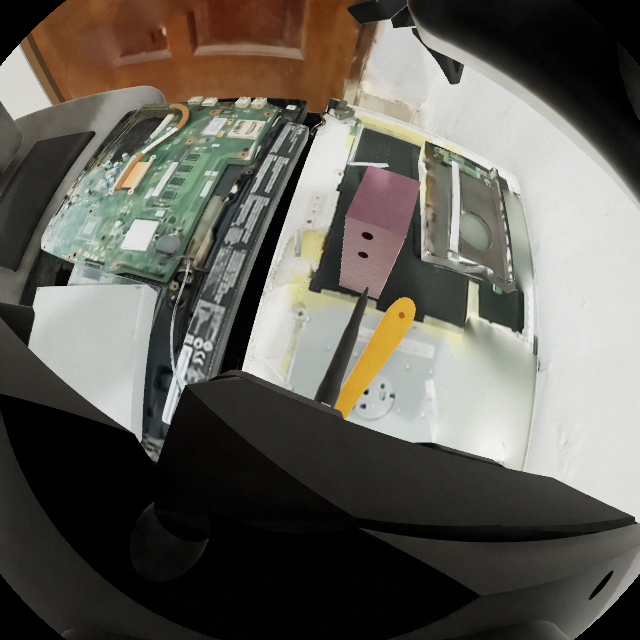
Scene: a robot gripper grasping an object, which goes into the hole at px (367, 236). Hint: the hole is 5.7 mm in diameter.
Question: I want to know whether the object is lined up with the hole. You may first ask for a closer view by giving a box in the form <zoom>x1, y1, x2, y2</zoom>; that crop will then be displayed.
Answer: <zoom>300, 200, 460, 360</zoom>
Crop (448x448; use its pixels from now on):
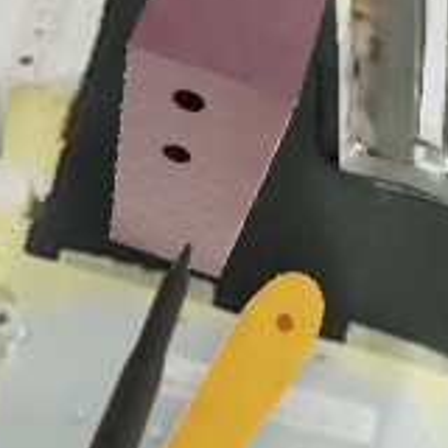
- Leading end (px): (189, 245)
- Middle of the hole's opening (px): (188, 101)
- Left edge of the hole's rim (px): (172, 95)
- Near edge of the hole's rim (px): (191, 91)
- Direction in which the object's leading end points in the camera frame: [0.36, -0.87, 0.34]

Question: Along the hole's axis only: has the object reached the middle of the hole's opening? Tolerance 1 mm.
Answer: No
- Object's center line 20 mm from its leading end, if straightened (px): (149, 354)
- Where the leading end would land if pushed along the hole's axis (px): (223, 148)

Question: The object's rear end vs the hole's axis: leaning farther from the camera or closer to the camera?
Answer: Closer

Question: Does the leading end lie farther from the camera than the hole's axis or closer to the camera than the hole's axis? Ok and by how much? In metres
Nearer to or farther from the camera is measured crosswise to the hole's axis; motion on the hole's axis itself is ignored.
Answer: 0.0101 m farther

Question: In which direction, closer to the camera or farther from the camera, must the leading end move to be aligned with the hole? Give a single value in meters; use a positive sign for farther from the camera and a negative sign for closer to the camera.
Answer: -0.0101
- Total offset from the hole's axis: 0.0131 m
